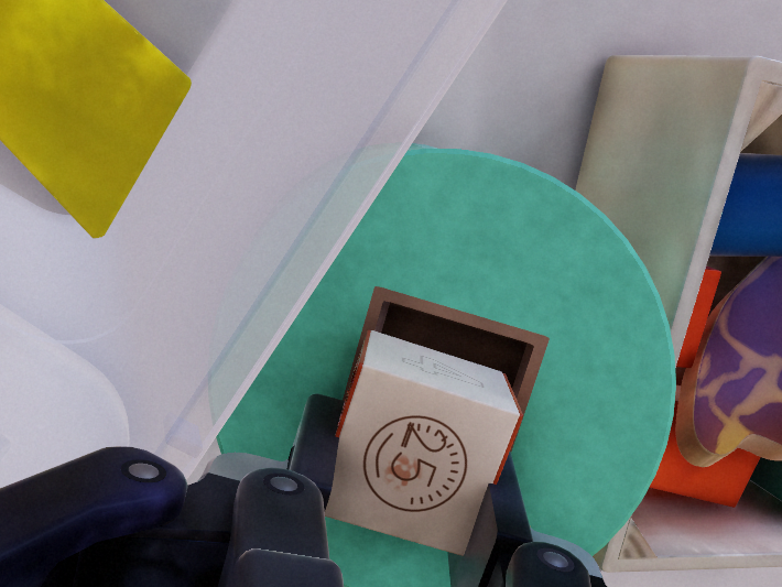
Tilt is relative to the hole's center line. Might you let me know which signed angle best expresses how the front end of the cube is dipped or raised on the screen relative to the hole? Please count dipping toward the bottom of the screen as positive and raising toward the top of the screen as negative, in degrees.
-5°

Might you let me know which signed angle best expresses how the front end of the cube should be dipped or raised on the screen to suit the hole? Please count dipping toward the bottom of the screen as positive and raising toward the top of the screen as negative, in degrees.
+5°

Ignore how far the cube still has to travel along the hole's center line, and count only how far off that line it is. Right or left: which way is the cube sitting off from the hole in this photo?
left

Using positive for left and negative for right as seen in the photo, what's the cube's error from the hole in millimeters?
+4.4 mm

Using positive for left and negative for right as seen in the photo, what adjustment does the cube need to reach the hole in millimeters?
-4.4 mm

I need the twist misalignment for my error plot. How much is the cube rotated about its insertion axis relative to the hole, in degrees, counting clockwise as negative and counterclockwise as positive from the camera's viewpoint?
-3°

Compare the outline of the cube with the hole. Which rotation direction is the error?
Clockwise

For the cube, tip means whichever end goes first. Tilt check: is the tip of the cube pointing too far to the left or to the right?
left

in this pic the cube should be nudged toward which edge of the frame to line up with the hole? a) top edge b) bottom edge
a

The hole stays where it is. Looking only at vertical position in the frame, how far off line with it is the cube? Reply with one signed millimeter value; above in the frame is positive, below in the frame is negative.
-4.0 mm

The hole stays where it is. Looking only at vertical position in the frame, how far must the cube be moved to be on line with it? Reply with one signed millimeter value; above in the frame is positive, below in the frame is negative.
+4.0 mm
